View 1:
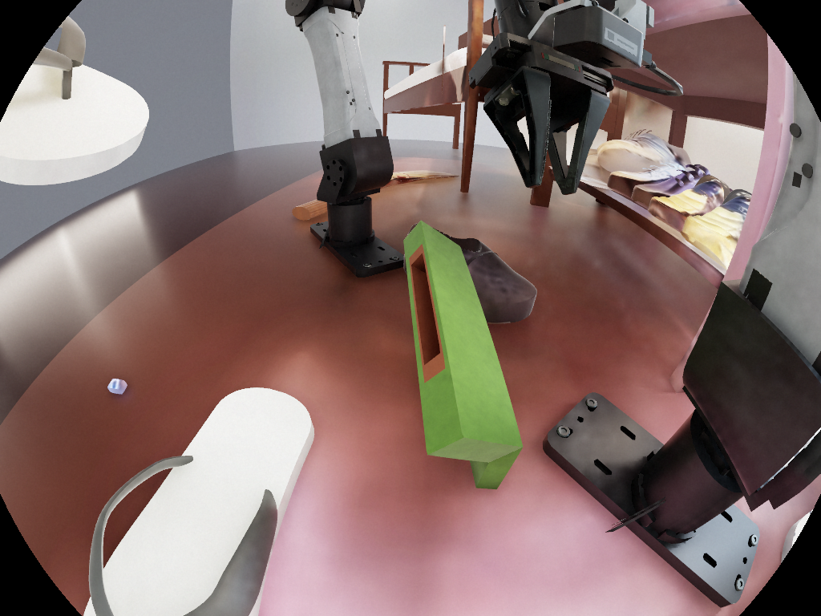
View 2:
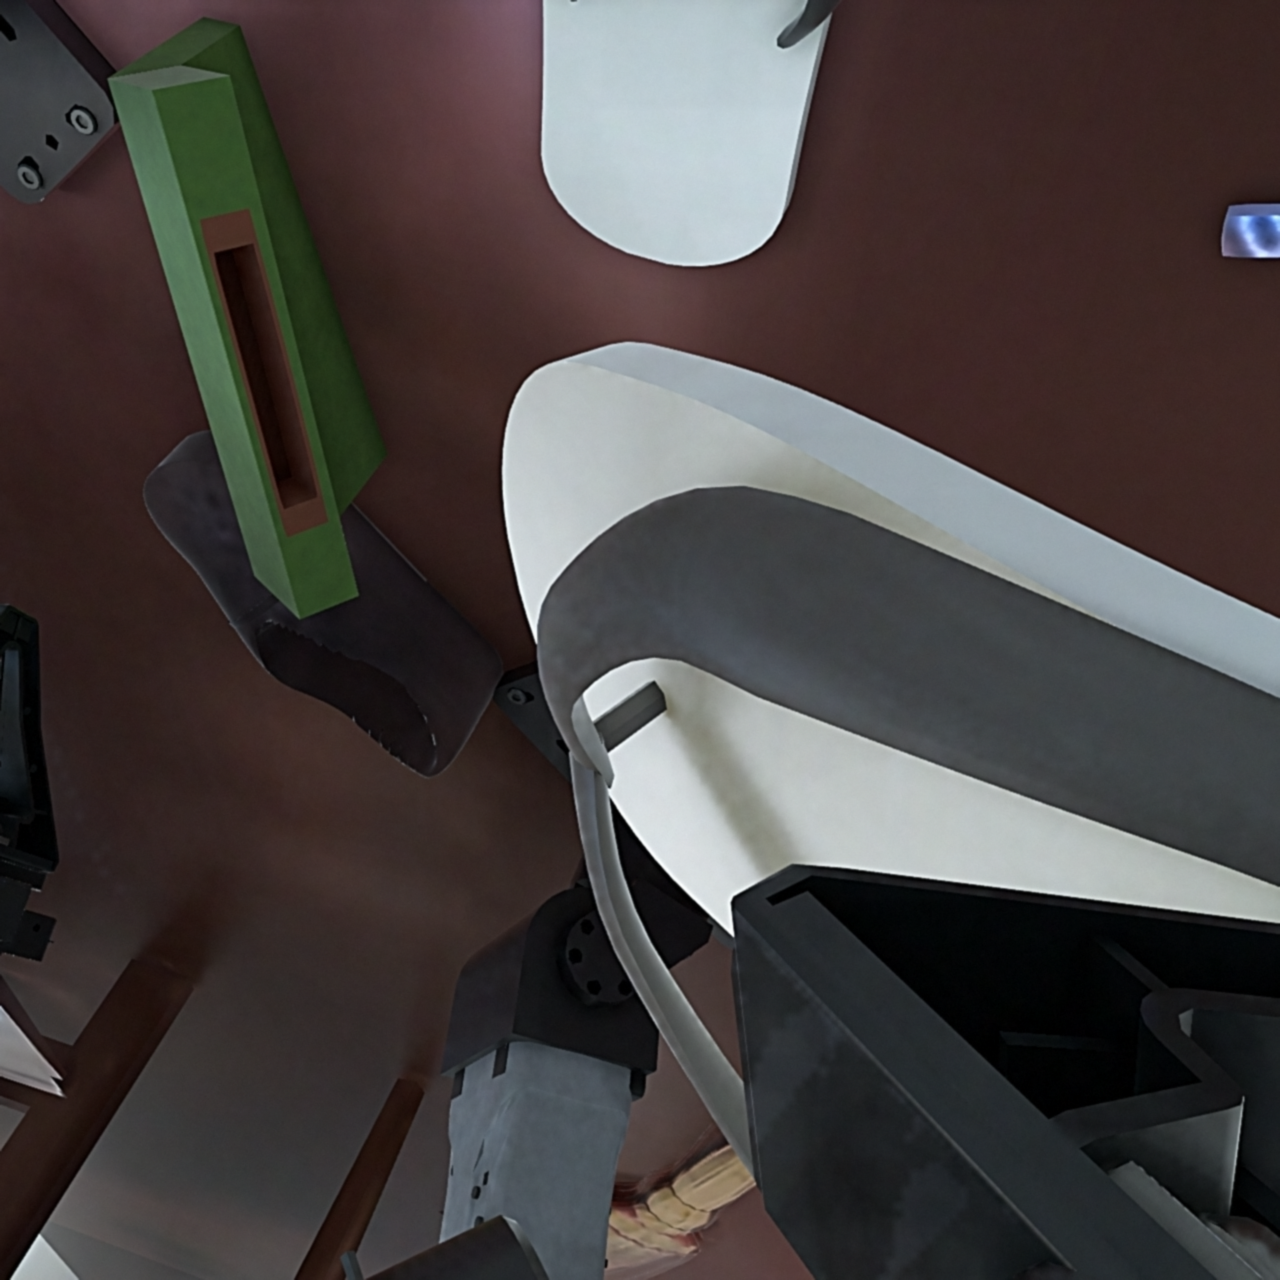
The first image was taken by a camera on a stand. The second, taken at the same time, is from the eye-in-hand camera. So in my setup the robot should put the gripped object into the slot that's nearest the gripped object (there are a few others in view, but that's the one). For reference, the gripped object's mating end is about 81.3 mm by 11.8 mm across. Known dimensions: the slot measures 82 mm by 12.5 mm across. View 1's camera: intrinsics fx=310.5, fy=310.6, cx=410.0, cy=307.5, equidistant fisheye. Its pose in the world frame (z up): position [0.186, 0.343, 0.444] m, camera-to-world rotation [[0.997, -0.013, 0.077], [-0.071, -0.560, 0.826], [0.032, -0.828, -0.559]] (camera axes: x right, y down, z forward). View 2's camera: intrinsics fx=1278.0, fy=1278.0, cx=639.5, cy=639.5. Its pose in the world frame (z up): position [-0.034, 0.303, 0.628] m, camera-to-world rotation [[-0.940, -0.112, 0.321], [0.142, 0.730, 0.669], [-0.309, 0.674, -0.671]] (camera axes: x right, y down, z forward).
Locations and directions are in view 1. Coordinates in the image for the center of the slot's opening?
(423, 300)
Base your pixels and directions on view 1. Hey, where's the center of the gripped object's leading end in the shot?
(129, 148)
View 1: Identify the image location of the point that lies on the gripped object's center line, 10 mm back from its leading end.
(114, 141)
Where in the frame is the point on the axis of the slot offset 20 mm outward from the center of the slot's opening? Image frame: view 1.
(394, 286)
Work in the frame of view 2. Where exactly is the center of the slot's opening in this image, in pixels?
(269, 382)
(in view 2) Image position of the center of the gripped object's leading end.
(539, 560)
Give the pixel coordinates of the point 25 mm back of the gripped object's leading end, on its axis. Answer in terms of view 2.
(598, 596)
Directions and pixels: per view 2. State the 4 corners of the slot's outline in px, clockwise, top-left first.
(212, 253), (254, 242), (319, 496), (283, 509)
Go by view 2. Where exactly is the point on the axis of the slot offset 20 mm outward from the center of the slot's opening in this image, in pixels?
(294, 399)
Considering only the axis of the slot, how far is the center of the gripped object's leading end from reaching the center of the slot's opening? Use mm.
173.4 mm
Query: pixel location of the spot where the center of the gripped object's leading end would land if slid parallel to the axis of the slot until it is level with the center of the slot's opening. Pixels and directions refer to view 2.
(233, 360)
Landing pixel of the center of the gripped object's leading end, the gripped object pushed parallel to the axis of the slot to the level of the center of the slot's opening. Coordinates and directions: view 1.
(435, 303)
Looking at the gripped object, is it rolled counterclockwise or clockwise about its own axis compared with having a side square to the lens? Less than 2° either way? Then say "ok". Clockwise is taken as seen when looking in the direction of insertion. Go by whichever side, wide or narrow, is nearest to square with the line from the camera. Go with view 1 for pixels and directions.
clockwise
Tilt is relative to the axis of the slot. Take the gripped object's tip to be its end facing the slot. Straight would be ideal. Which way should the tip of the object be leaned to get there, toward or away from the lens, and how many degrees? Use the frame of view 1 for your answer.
Toward the lens, 7.6°
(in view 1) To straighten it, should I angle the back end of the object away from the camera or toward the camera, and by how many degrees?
Away from the camera, 7.6 degrees
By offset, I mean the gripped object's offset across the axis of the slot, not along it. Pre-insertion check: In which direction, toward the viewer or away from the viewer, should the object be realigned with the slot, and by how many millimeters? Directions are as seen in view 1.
Away from the viewer, 13.0 mm
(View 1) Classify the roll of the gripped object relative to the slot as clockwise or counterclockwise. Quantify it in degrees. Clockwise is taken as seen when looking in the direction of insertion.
0.6° counterclockwise
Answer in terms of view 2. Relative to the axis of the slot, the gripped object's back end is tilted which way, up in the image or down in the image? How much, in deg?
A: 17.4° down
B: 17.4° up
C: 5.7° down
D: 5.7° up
D
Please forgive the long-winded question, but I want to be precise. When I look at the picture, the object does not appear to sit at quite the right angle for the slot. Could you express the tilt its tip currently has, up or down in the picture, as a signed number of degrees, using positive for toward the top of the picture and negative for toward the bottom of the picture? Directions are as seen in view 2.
-5.7°
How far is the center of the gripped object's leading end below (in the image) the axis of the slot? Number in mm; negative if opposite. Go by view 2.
-8.6
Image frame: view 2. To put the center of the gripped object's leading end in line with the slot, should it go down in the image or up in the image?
down
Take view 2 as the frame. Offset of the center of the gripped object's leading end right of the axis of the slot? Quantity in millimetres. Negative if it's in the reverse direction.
-9.9
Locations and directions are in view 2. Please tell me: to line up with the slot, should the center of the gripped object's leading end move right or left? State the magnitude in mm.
9.9 mm right
